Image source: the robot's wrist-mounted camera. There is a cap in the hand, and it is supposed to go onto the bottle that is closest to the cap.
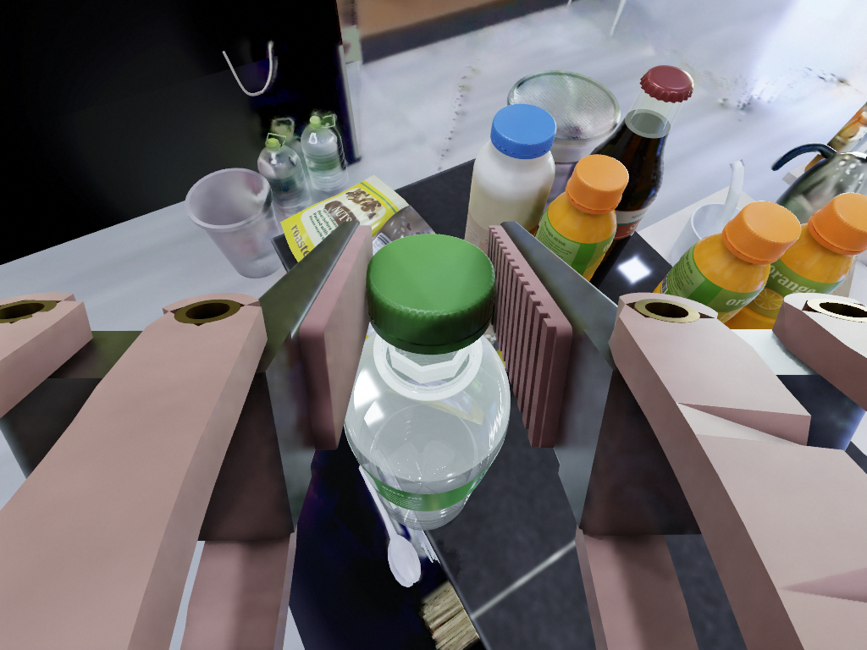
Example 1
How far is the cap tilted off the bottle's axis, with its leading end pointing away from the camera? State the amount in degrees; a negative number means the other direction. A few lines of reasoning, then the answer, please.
Leading end at (430, 307)
10 mm back along its center line: (430, 274)
If it were straight, that would be at (431, 283)
The difference has a component of 9.5 px further from the camera
At about 3.77 px/mm, that's 9.5 / 3.77 = 2.5 mm
Its upper end leans asin(2.5 / 10) = 14° that way, so its leading end points nearer to the camera
Answer: -14

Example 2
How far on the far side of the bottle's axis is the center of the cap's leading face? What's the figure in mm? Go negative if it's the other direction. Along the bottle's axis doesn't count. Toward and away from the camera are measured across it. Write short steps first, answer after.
Leading end at (430, 307), bottle at (428, 330)
Gap along the axis ≈ 14.9 mm
Pushed straight on, it lands at (429, 337)
Its miss has a component of 6.2 px nearer to the camera
Scale that way ≈ 3.32 px/mm
Offset = 6.2 / 3.32 = 1.9 mm
Answer: -1.9

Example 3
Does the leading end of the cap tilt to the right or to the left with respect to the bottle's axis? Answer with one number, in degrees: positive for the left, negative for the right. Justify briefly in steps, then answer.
Leading end at (430, 307)
10 mm back along its center line: (430, 274)
If it were straight, that would be at (431, 283)
The difference has a component of 0.6 px to the left
At about 4.6 px/mm, that's 0.6 / 4.6 = 0.1 mm
Its upper end leans asin(0.1 / 10) = 1° that way, so its leading end points to the right
Answer: -1

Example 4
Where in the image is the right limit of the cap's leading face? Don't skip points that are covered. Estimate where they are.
(492, 309)

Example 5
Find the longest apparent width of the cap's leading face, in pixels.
124

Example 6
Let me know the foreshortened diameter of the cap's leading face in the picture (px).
86

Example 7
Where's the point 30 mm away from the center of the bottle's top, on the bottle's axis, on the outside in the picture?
(430, 261)

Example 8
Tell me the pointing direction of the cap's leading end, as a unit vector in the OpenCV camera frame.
[-0.02, 0.70, 0.72]

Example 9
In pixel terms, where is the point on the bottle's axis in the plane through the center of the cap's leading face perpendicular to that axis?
(429, 300)
